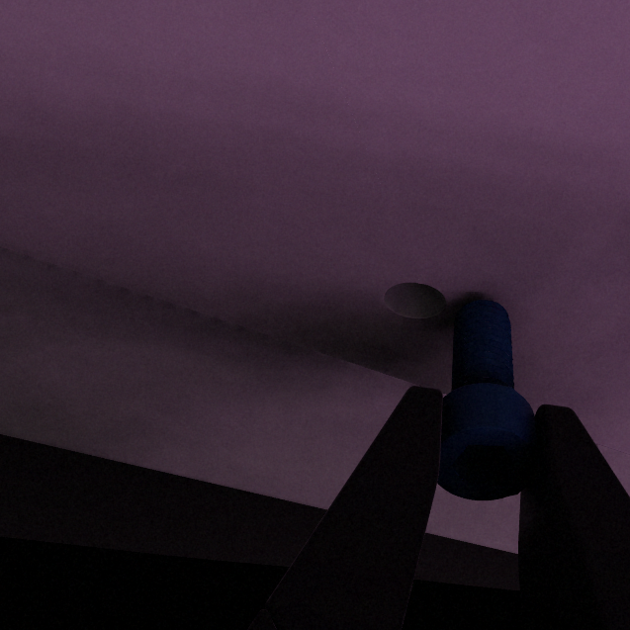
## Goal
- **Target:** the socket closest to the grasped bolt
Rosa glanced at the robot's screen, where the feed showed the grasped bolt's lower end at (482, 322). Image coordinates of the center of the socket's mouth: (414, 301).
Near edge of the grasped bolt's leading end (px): (484, 299)
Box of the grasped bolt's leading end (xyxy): [454, 299, 510, 344]
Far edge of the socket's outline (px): (414, 318)
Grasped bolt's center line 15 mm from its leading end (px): (483, 391)
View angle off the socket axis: 55°
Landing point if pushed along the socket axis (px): (483, 304)
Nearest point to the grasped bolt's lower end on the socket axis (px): (412, 319)
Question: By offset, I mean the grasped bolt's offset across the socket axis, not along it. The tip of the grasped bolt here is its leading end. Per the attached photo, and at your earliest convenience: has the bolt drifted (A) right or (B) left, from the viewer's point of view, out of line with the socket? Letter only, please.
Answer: A
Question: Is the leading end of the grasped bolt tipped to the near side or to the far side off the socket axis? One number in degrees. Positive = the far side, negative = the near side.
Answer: 19
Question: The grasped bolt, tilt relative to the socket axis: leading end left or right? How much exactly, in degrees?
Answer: 2° left
